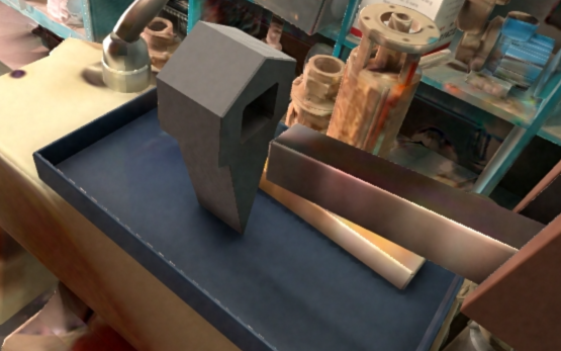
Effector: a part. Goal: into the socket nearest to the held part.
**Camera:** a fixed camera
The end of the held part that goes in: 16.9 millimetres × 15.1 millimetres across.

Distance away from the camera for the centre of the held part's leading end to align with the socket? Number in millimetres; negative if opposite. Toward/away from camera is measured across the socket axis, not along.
-6.3
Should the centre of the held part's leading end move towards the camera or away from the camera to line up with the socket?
towards
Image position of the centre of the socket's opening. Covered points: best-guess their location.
[259, 113]
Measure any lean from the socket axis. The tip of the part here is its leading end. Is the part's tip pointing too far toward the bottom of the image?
Yes
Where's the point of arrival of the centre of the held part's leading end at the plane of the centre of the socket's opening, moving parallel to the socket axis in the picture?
[255, 135]
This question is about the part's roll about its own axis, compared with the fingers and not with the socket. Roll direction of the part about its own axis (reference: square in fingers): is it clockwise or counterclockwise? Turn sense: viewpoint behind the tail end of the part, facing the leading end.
clockwise
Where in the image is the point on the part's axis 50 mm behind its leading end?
[431, 219]
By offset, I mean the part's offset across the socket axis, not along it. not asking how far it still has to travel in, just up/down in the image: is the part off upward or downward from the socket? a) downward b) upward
a
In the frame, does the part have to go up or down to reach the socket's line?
It has to go up in the frame.
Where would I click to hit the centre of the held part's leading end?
[279, 150]
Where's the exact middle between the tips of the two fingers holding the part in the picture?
[525, 297]
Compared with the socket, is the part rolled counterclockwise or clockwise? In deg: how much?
clockwise, 11°
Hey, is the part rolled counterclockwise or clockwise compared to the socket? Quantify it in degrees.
clockwise, 11°
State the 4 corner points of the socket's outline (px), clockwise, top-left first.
[243, 108], [279, 80], [273, 118], [239, 146]
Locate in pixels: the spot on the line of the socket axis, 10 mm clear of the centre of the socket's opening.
[284, 128]
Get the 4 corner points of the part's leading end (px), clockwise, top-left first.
[267, 140], [296, 120], [289, 158], [262, 180]
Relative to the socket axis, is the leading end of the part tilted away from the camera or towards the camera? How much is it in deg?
away, 5°
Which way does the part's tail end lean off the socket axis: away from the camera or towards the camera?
towards
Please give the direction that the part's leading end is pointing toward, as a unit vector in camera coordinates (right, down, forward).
[-0.81, -0.39, 0.44]
